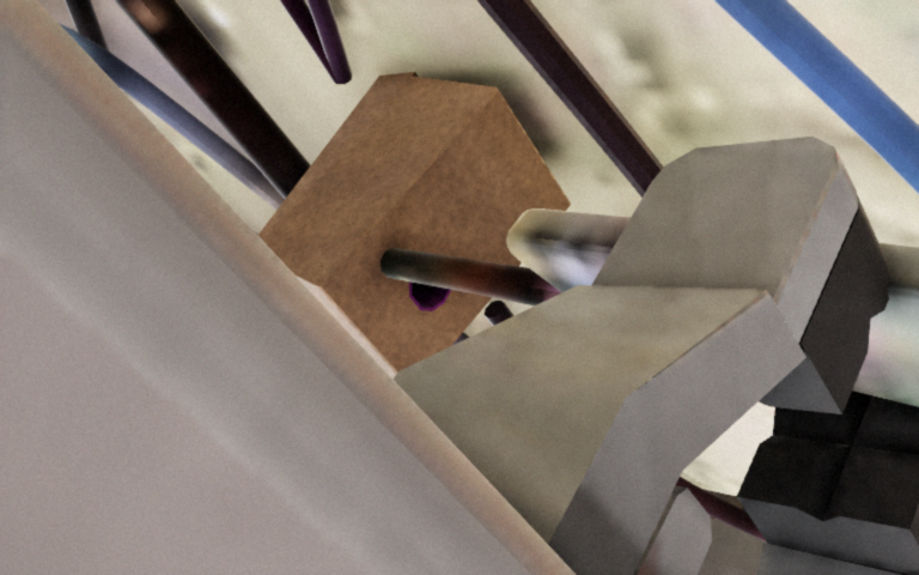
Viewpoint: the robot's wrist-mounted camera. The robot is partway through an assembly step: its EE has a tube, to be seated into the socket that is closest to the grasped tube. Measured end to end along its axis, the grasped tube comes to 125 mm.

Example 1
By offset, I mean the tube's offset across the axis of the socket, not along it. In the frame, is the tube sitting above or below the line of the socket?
Above
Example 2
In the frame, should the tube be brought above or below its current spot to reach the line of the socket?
Below
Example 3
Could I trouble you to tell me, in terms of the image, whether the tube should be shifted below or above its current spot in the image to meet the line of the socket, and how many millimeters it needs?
Below, 1.2 mm
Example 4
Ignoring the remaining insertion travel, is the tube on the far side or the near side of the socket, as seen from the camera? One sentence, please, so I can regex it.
It is on the near side.
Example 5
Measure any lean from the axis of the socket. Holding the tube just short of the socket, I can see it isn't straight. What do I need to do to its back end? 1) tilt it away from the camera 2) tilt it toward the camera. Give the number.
1
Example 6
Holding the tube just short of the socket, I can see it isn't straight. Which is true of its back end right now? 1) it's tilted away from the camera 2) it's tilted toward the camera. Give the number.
2
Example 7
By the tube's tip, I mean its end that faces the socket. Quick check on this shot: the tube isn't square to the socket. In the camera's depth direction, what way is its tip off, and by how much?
Away from the camera, 2.0°
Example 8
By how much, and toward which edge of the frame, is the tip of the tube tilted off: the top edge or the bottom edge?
5.7° toward the bottom edge
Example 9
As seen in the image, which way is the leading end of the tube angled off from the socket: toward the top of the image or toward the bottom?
bottom
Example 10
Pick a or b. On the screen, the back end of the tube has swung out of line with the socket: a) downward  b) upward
b
